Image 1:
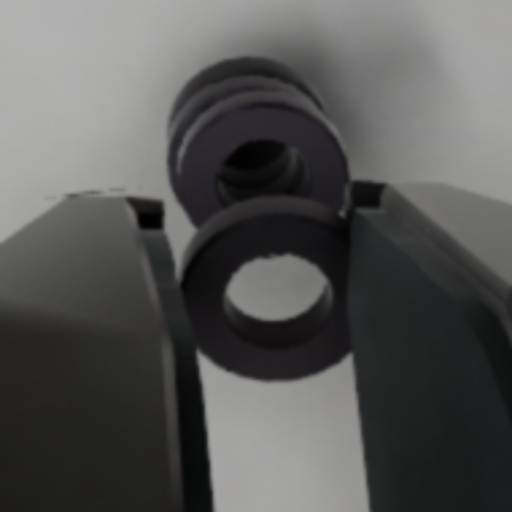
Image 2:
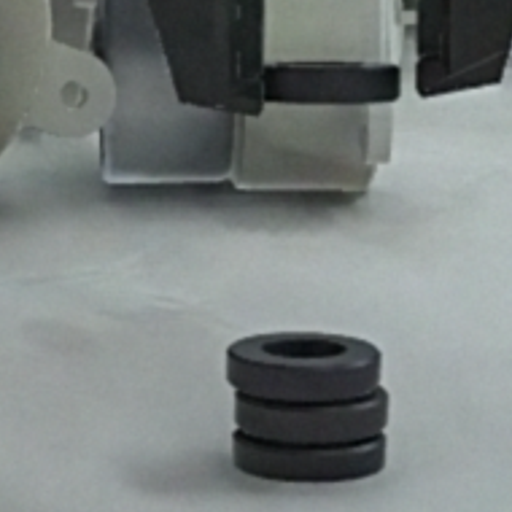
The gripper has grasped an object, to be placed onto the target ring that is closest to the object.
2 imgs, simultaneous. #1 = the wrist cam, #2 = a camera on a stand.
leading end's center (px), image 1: [274, 277]
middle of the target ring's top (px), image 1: [264, 183]
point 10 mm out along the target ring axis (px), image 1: [279, 268]
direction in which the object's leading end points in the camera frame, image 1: [0.01, -0.37, 0.93]
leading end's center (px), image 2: [319, 100]
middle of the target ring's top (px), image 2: [303, 347]
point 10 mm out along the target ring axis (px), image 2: [306, 185]
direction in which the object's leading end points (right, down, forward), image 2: [-0.01, 0.99, 0.13]
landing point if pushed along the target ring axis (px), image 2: [315, 357]
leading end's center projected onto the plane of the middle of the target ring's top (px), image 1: [252, 143]
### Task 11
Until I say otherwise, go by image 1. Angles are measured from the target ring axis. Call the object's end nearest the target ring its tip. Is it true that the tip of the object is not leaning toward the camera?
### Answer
No
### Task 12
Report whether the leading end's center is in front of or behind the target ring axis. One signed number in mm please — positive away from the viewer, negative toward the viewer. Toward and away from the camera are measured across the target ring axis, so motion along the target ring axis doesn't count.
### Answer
-2.5
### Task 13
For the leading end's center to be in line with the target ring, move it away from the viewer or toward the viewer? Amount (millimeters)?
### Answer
away, 2.5 mm
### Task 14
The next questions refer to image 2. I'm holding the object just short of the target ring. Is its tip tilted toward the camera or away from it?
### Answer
Toward the camera.
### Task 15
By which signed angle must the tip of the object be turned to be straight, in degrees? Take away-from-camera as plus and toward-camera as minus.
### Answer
+5°
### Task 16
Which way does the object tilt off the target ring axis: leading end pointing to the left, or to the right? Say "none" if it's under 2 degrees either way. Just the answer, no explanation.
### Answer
none
